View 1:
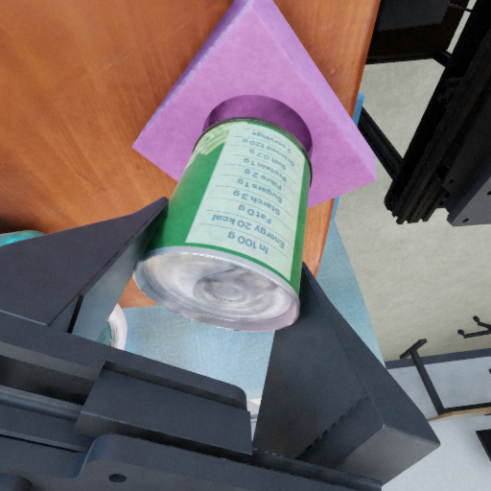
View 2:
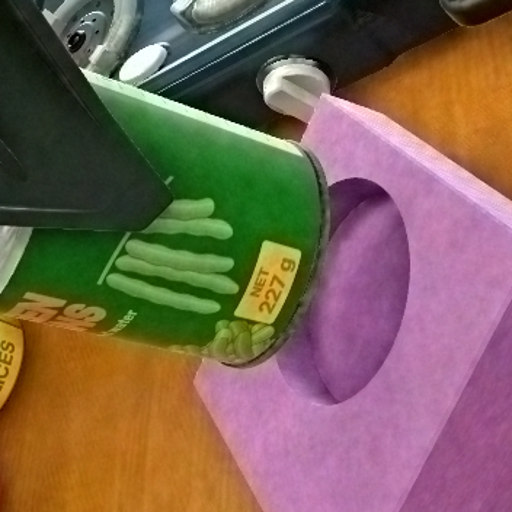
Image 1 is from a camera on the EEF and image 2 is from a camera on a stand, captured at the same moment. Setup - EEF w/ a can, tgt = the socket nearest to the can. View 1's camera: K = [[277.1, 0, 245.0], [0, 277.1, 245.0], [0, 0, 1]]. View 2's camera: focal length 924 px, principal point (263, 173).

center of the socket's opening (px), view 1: (255, 149)
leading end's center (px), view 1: (250, 173)
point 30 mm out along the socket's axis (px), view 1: (247, 182)
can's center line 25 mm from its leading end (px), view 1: (242, 205)
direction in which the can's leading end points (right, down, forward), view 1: [0.20, -0.80, 0.56]
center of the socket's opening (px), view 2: (333, 288)
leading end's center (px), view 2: (262, 252)
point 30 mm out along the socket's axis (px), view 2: (251, 269)
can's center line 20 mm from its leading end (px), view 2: (203, 235)
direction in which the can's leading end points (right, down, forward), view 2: [0.84, 0.28, 0.46]
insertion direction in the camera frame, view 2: [0.84, 0.24, 0.49]
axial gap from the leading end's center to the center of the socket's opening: 27.6 mm
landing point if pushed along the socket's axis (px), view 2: (336, 270)
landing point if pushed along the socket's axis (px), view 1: (258, 143)
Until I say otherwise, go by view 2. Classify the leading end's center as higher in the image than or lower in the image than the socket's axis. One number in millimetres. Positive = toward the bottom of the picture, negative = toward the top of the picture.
-5.6
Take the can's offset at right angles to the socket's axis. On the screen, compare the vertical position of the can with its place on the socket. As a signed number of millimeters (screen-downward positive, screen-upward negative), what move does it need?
+5.6 mm
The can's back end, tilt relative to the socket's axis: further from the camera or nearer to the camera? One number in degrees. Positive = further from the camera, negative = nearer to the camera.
1
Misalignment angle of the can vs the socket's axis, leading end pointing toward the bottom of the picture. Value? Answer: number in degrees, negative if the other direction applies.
2
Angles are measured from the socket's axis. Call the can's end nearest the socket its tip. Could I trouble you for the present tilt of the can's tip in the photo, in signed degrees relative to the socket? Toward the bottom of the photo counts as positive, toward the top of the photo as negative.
+2°
